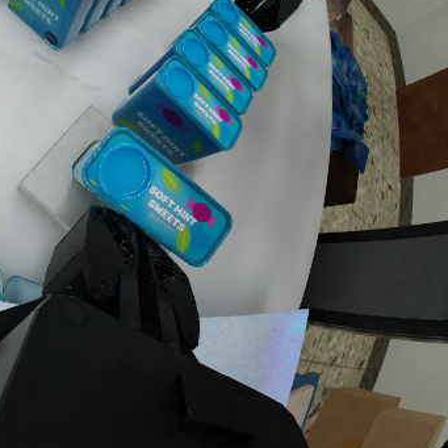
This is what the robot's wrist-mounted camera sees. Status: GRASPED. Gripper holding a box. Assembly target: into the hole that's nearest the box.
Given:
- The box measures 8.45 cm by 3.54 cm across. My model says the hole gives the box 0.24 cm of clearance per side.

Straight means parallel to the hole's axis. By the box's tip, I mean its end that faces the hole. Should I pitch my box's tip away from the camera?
No.
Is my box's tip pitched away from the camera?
Yes.
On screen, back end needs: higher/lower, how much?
Higher, 5.9°
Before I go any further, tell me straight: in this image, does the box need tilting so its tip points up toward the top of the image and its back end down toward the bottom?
No
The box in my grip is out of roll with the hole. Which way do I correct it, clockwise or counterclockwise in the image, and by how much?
Clockwise, by 2.6°.
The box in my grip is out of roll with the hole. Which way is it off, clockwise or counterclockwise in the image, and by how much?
Counterclockwise, by 2.6°.
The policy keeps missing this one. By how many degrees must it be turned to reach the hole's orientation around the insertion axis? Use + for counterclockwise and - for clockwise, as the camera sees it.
-2.6°
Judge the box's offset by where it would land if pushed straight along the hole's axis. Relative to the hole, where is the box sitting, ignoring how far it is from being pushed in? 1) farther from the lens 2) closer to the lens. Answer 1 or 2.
2
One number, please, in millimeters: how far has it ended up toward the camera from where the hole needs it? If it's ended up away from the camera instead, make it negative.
+4 mm
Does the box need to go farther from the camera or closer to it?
Farther from the camera, by 4 mm.
